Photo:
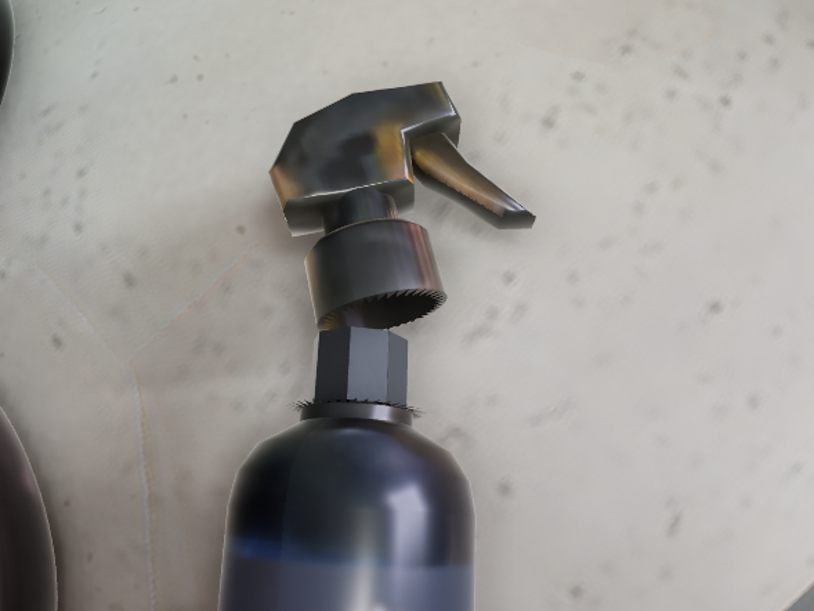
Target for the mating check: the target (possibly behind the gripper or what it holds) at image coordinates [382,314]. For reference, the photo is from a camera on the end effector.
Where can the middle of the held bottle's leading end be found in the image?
[360, 341]

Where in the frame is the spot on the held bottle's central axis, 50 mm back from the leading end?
[348, 569]

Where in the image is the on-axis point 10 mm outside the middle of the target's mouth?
[392, 356]

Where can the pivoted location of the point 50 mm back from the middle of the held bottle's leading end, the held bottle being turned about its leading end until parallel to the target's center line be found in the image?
[412, 563]

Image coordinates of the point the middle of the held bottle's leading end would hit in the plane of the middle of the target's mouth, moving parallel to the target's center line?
[355, 320]

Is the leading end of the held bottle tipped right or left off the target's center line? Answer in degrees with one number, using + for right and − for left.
14

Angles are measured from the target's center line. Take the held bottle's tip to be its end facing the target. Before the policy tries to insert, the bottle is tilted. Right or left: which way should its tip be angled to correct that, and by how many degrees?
Left, 14 degrees

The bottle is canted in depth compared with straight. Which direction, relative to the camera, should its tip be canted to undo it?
Toward the camera

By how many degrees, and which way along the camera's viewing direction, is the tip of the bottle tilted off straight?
4° away from the camera

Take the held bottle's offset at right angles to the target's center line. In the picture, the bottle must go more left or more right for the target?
More right
